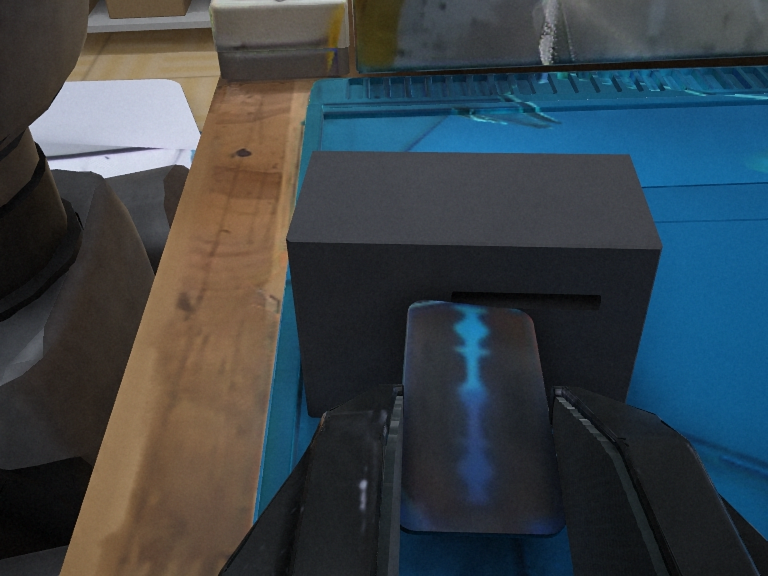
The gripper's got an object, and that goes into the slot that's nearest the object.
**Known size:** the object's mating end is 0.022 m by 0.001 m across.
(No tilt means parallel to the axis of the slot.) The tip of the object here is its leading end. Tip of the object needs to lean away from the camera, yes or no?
Yes
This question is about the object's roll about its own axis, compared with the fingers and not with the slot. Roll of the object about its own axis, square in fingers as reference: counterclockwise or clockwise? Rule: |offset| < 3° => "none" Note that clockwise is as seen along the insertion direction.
Clockwise
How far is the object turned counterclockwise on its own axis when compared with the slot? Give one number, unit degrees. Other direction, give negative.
-8
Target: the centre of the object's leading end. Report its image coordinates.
(470, 305)
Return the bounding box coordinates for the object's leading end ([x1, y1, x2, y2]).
[411, 296, 529, 313]
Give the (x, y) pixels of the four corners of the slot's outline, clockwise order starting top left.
(451, 291), (601, 295), (599, 310), (450, 306)
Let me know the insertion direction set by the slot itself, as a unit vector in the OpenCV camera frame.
[0.07, -0.62, 0.78]
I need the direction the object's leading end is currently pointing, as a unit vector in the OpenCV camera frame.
[0.06, -0.70, 0.71]
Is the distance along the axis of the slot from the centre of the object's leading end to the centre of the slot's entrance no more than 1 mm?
Yes
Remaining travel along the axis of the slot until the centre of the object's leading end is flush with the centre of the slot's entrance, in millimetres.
1.0 mm
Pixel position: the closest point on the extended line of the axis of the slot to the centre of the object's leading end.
(525, 304)
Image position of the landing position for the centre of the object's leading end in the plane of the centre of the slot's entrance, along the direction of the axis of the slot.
(470, 301)
